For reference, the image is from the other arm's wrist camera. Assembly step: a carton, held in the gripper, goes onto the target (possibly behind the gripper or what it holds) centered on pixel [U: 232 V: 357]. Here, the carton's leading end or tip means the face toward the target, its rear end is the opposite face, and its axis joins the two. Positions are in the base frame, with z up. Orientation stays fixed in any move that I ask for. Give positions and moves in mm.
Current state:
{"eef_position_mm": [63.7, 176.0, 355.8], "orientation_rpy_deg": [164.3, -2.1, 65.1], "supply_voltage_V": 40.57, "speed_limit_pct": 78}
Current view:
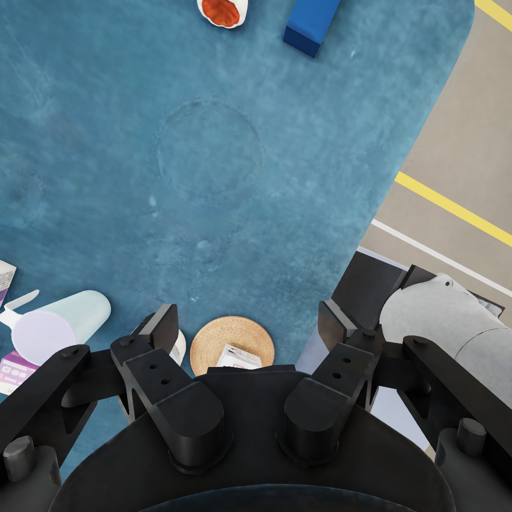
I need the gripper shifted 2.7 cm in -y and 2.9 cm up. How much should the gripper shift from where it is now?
[0.0, -27.0, 29.0]
